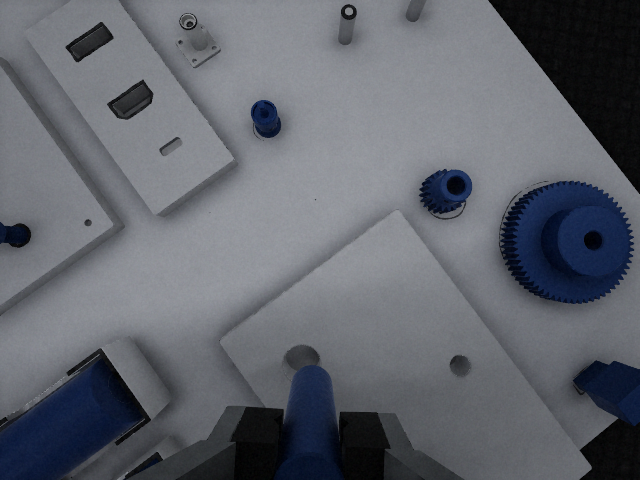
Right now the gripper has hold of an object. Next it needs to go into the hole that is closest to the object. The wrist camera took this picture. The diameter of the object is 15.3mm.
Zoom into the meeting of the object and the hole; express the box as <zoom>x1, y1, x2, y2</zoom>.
<zoom>200, 250, 430, 480</zoom>
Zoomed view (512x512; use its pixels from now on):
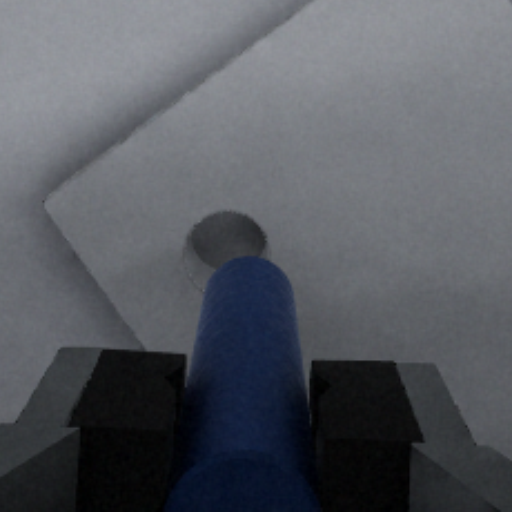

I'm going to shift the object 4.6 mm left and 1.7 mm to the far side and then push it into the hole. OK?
Yes. It's already straight, so go ahead.
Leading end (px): [248, 301]
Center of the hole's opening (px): [226, 255]
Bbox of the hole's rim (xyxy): [184, 211, 269, 299]
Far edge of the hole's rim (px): [224, 299]
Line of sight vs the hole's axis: 20°
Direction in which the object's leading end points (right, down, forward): [-0.01, 0.05, 1.00]
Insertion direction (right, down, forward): [-0.02, 0.05, 1.00]
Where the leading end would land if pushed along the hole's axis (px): [249, 248]
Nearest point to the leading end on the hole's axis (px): [220, 310]
